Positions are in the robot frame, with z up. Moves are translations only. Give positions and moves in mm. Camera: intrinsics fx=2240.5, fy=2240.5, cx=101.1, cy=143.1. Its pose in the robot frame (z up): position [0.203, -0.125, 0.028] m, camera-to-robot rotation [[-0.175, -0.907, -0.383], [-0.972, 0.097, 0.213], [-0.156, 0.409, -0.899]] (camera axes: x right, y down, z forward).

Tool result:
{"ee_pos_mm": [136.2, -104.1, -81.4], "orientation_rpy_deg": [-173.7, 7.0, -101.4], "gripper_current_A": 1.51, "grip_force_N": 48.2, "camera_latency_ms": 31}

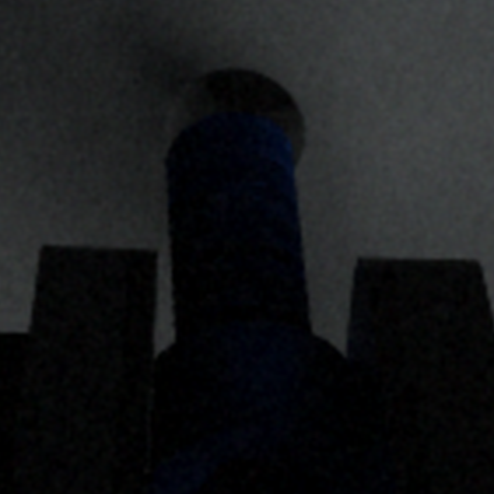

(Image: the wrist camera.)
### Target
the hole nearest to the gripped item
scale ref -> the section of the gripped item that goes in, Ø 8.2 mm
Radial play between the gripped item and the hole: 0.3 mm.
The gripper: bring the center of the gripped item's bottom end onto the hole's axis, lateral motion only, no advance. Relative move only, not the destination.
[-0.4, 0.1, 0.0]
